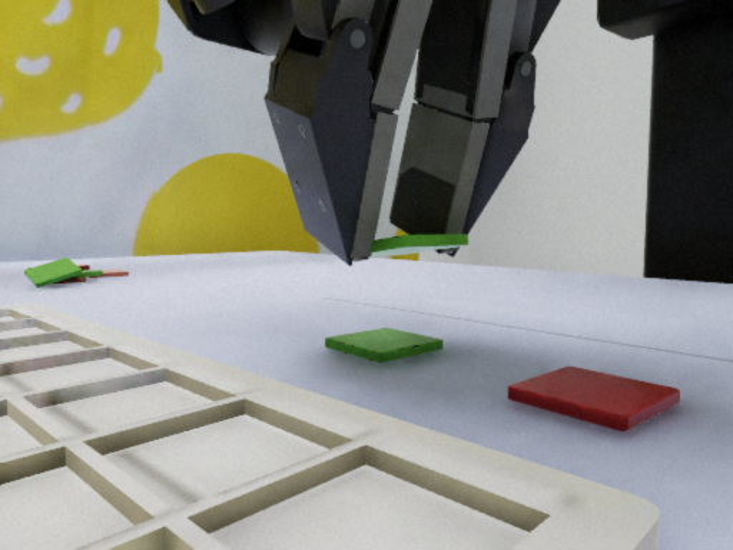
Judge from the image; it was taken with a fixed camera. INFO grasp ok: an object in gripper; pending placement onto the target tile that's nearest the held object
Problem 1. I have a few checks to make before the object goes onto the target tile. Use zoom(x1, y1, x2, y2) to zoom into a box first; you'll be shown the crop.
zoom(290, 190, 540, 440)
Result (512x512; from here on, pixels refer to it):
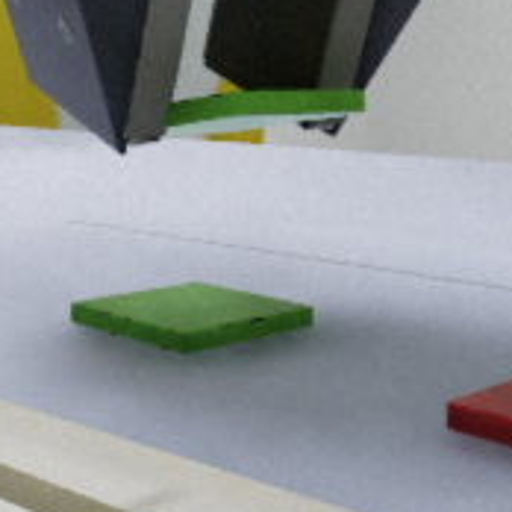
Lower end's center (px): (231, 125)
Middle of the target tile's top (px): (191, 304)
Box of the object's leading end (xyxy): [95, 112, 369, 138]
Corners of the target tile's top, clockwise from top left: (66, 302), (196, 280), (317, 306), (183, 333)
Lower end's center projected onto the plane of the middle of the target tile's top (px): (230, 324)

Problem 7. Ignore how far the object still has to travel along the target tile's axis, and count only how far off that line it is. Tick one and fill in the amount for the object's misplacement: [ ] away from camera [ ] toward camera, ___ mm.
Toward camera, 12.7 mm

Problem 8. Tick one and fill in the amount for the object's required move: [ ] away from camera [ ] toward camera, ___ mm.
Away from camera, 12.7 mm

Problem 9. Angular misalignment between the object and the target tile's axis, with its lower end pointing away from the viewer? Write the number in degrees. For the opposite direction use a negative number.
-7

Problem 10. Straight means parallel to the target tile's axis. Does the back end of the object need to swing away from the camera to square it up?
No

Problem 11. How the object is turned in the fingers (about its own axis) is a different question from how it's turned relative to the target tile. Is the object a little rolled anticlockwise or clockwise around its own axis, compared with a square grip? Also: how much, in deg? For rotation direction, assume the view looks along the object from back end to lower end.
10 deg anticlockwise

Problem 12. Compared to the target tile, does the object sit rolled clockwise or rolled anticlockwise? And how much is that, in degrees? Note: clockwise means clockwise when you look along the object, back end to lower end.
3 deg anticlockwise

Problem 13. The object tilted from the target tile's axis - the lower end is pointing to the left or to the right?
Right
